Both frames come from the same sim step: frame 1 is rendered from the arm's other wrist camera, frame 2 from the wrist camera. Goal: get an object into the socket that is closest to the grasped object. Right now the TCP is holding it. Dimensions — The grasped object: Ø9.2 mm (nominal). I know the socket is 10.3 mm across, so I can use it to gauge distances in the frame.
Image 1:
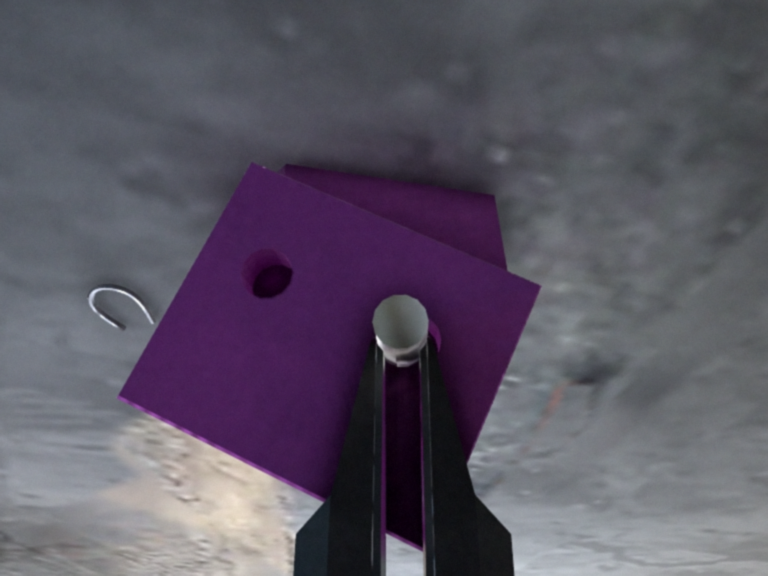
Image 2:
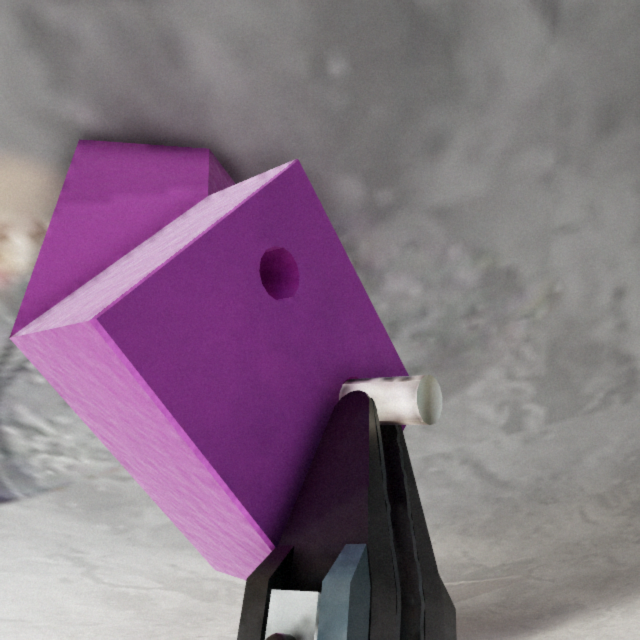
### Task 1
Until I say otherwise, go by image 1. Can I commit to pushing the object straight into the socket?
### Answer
No. Shift the object 2.3 mm right and 0.9 mm up in the image. Then slide it straight in.
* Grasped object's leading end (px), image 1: (402, 342)
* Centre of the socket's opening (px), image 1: (414, 339)
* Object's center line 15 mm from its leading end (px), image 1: (400, 325)
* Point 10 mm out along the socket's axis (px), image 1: (415, 328)
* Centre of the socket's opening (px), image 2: (354, 401)
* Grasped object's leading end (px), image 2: (353, 401)
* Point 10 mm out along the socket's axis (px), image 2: (395, 401)
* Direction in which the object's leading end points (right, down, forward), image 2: [-0.74, 0.12, 0.66]
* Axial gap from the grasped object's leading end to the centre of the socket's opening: 1.6 mm
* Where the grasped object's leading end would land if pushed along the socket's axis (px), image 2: (347, 401)
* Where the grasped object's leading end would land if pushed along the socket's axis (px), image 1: (402, 344)
